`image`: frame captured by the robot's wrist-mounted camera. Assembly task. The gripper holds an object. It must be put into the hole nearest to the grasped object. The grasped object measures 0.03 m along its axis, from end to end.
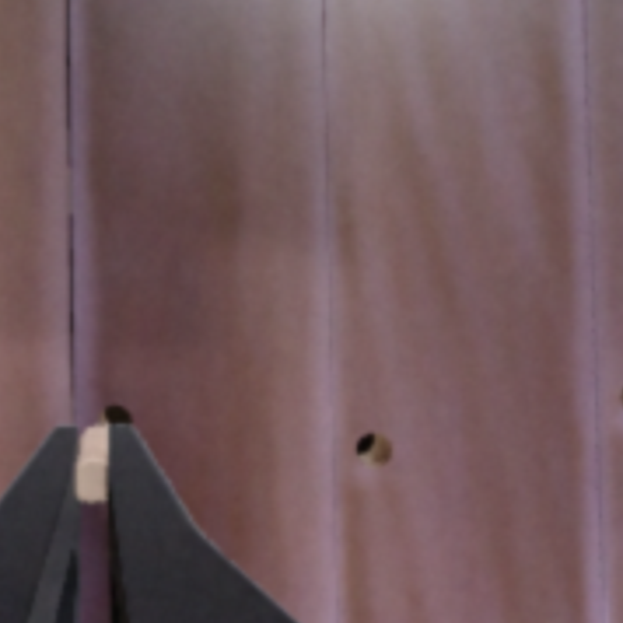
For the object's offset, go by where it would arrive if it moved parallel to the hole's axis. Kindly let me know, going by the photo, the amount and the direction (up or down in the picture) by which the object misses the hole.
Down, 2.8 mm

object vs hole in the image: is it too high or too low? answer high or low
low

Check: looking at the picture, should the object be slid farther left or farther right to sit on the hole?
Farther right

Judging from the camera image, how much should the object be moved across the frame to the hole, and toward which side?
2.4 mm toward the right

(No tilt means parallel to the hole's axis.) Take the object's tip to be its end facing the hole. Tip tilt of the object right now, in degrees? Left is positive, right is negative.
+4.3°

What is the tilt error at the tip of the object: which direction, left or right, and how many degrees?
Left, 4.3°

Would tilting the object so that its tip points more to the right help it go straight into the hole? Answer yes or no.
yes
